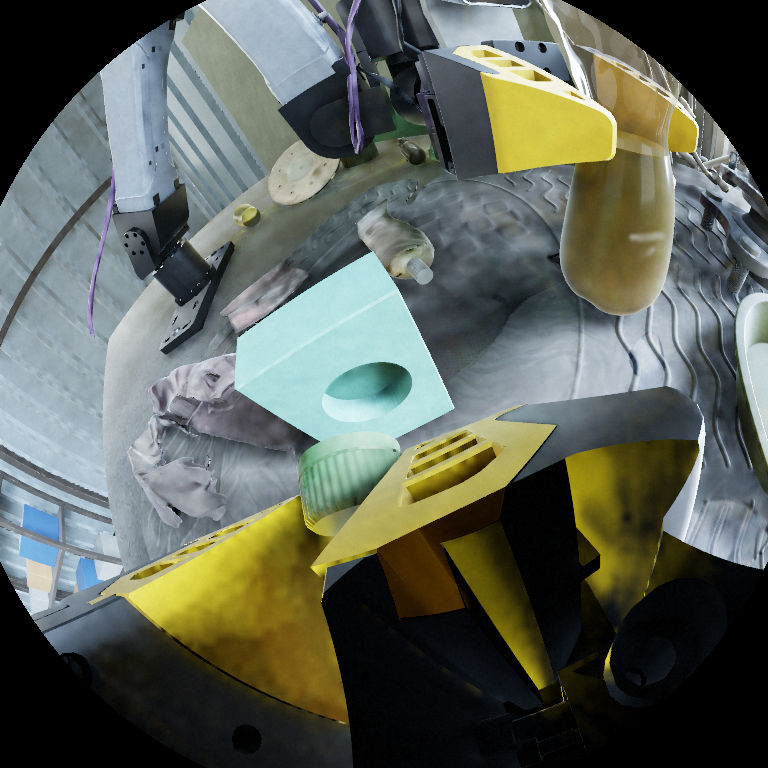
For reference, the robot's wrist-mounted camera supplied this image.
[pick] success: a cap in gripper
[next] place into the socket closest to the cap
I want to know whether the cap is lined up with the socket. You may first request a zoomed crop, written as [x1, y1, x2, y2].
[210, 300, 470, 560]
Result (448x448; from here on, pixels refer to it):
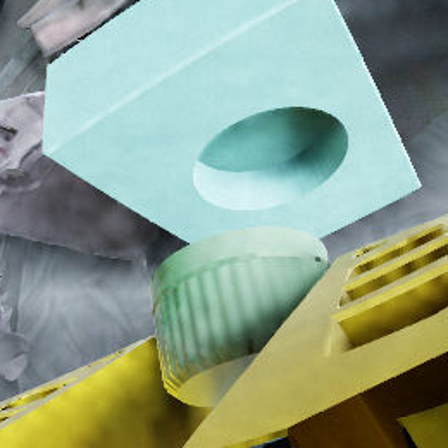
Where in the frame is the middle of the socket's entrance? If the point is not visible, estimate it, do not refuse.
[272, 164]
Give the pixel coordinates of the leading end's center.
[239, 279]
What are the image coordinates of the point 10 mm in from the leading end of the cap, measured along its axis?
[254, 336]
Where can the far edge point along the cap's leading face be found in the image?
[255, 312]
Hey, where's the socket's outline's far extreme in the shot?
[281, 204]
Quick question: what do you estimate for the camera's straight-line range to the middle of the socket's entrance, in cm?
9.4 cm
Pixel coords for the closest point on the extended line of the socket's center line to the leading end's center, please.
[309, 267]
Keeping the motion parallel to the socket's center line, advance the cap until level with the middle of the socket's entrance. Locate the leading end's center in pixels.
[210, 170]
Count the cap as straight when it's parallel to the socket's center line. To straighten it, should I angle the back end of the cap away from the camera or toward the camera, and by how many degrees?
Away from the camera, 4 degrees
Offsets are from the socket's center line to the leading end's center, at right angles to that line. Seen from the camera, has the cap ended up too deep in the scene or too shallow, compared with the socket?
Too shallow
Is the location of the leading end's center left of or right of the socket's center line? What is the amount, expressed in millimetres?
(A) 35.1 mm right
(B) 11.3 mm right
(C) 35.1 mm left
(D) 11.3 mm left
D
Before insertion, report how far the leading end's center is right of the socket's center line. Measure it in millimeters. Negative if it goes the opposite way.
-11.3
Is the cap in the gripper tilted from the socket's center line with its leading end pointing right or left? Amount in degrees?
right, 1°
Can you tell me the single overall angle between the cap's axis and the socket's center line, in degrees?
4°
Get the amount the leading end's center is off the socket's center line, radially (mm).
11.8 mm
